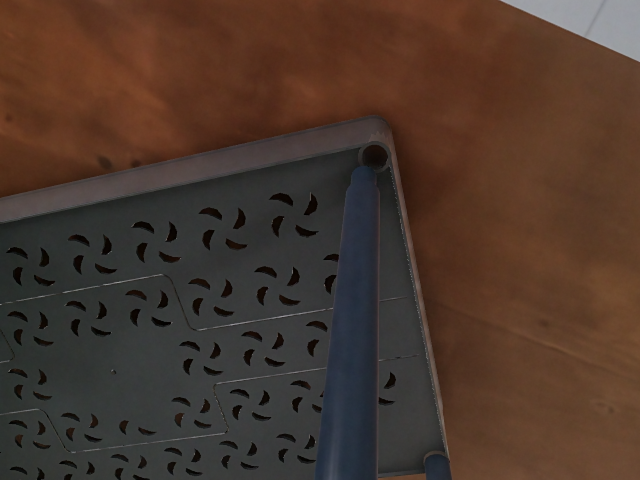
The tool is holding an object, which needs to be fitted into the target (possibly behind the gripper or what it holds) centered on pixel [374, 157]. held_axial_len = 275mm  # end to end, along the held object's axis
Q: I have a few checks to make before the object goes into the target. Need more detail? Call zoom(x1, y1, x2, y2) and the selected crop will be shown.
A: zoom(290, 120, 410, 240)
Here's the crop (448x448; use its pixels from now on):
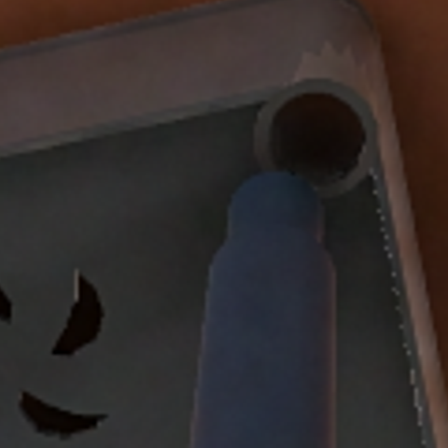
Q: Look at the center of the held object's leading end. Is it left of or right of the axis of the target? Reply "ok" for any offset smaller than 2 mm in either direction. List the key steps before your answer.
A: Leading end at (276, 213), target at (316, 139)
Gap along the axis ≈ 2.7 mm
Pushed straight in, it lands at (276, 207)
Its miss has a component of 39.0 px left
Scale that way ≈ 7.5 px/mm
Offset = 39.0 / 7.5 = 5.2 mm
Answer: Left
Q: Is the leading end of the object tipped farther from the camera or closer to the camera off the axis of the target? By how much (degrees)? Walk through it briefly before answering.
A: If it were straight, the object would be seen about 17° from end-on
It's seen about 28° from end-on
Its rear end leans 28 - 17 = 11° farther from the camera, so its leading end points closer to the camera
Answer: Closer, 11°
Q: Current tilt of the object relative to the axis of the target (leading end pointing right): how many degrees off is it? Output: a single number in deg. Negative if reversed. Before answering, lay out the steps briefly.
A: Leading end at (276, 213)
30 mm back along its center line: (269, 328)
If it were straight, that would be at (272, 287)
The difference has a component of 3.5 px left
At about 8.31 px/mm, that's 3.5 / 8.31 = 0.4 mm
Its rear end leans asin(0.4 / 30) = 1° that way, so its leading end points right
Answer: 1
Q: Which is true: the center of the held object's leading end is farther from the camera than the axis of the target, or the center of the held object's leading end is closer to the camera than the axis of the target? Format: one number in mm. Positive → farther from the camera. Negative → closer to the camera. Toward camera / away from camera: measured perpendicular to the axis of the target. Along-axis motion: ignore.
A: 9.4
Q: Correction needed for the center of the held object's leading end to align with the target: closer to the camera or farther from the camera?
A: Closer
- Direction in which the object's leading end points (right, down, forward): [0.10, -0.56, 0.82]
